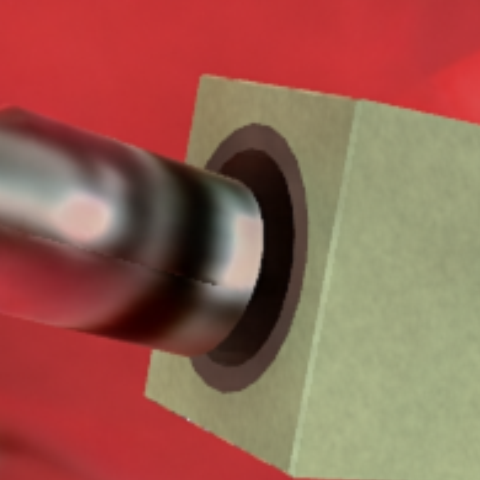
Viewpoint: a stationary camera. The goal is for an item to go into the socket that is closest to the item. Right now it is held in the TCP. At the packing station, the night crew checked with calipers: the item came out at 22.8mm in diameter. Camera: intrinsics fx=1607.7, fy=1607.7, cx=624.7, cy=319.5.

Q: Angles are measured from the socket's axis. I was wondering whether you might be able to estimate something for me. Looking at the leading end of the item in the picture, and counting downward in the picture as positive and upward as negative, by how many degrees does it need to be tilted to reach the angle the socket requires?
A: -7.5°

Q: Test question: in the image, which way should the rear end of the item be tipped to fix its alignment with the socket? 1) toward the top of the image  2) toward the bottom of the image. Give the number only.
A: 2

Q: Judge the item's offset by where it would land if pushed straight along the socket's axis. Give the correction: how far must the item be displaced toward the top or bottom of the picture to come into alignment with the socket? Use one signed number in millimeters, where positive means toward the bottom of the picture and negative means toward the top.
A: -1.6 mm

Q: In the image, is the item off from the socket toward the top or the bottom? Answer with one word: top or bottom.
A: bottom

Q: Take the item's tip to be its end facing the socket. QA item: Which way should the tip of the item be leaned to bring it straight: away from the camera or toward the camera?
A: The tip should be leaned 5.3° toward the camera.

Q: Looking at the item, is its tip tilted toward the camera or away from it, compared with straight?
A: away

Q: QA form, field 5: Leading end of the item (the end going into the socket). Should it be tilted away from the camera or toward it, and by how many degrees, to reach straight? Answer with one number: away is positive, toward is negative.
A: -5.3°
